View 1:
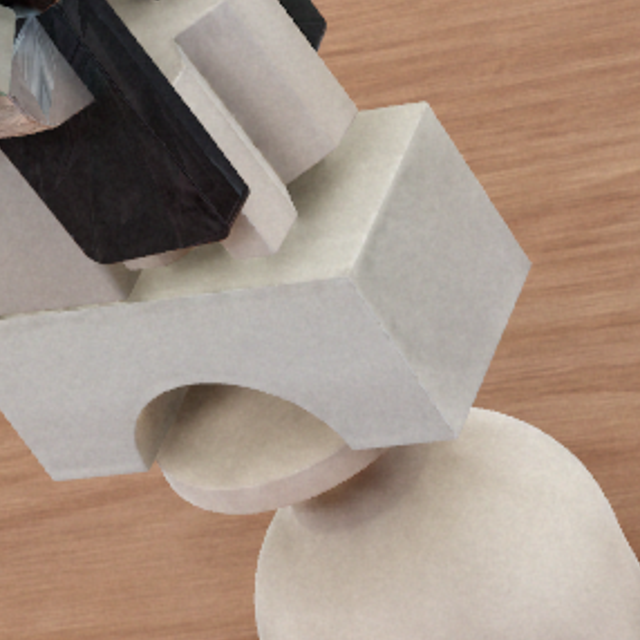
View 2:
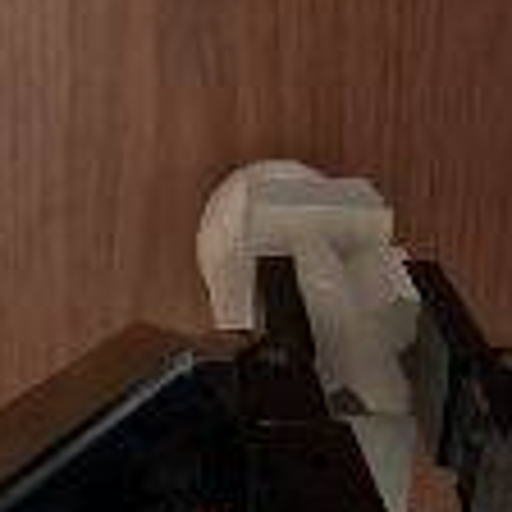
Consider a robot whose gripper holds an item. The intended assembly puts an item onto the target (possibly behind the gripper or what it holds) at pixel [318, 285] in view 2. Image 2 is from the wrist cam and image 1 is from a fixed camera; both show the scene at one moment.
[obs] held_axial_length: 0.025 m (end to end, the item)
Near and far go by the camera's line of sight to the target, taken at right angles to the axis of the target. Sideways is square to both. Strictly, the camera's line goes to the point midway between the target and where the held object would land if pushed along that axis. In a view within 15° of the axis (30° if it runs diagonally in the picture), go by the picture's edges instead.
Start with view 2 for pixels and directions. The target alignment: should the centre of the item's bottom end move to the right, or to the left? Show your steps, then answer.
Leading end at (335, 292), target at (318, 285)
Gap along the axis ≈ 4.8 mm
Pushed straight on, it lands at (332, 284)
Its miss has a component of 13.3 px to the right
Scale that way ≈ 4.73 px/mm
Offset = 13.3 / 4.73 = 2.8 mm
So: left
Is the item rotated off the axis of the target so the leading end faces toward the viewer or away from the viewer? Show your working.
Leading end at (335, 292)
20 mm back along its center line: (350, 339)
If it were straight, that would be at (351, 331)
The difference has a component of 6.8 px away from the viewer
At about 5.08 px/mm, that's 6.8 / 5.08 = 1.3 mm
Its rear end leans asin(1.3 / 20) = 4° that way, so its leading end points toward the viewer
So: toward
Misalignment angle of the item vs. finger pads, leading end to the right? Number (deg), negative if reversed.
0
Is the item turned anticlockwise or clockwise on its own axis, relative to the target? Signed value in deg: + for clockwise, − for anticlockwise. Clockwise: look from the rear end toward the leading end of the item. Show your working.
Across its leading end, its midline runs from (278, 284) to (392, 300)
Matched to the target, that would run from (277, 290) to (393, 294)
So it's rolled about 6° clockwise
So: 6
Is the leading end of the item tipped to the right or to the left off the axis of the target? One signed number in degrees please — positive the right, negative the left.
1
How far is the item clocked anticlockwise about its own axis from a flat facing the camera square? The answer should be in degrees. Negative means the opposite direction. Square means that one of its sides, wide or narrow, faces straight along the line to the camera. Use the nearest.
-28
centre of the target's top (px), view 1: (268, 202)
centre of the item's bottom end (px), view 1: (243, 190)
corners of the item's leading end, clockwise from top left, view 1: (212, 127), (361, 109), (276, 257), (126, 272)
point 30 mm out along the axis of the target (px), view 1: (147, 19)
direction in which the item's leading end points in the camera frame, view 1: [0.52, 0.69, 0.51]
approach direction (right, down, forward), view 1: [0.46, 0.70, 0.55]
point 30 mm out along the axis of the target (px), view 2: (339, 344)
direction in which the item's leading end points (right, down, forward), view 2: [0.02, -0.28, 0.96]
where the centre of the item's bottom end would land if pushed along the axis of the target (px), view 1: (262, 219)
